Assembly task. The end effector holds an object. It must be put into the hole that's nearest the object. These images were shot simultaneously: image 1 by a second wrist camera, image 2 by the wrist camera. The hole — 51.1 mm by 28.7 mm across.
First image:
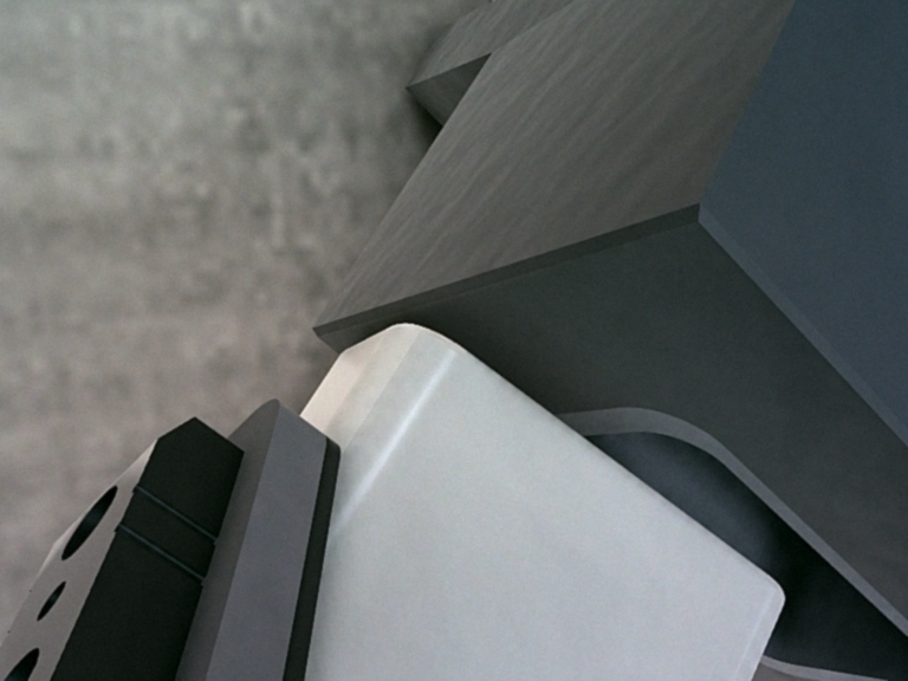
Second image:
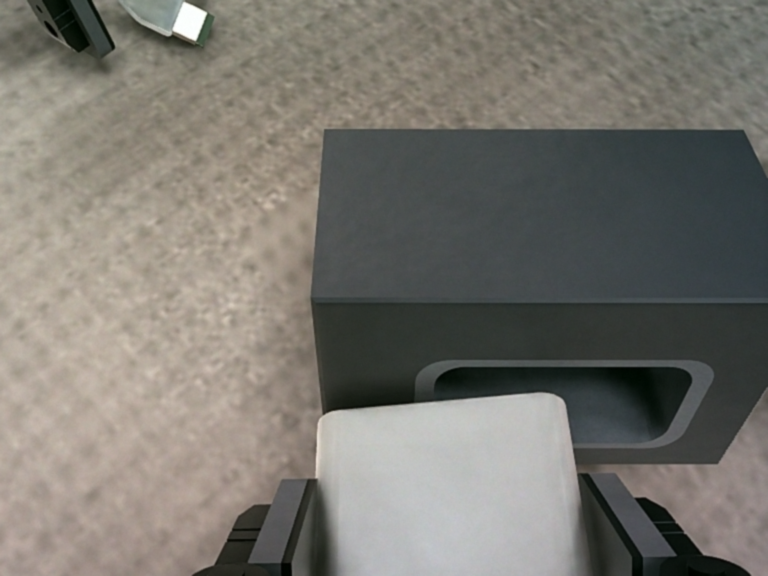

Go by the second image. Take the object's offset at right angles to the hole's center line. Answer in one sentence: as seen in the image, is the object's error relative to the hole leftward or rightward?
Its error is leftward.
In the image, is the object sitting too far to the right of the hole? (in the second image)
No
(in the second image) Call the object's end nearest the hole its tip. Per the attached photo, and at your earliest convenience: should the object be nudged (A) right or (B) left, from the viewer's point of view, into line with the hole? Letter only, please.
A
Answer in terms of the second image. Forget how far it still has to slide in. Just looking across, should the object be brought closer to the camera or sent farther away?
closer
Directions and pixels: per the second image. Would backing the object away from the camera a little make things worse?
Yes
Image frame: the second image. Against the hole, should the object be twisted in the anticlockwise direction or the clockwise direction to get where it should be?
clockwise
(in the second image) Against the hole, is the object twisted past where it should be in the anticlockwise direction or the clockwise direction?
anticlockwise
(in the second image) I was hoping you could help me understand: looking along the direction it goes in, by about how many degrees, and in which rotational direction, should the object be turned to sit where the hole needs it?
10° clockwise
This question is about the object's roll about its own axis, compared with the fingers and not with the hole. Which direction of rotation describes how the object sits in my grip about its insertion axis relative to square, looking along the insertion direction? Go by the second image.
Counterclockwise
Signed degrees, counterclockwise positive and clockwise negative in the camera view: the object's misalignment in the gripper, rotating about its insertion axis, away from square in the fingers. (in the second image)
8°
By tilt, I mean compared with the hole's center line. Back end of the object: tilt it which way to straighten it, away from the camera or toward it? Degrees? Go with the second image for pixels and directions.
Toward the camera, 6°
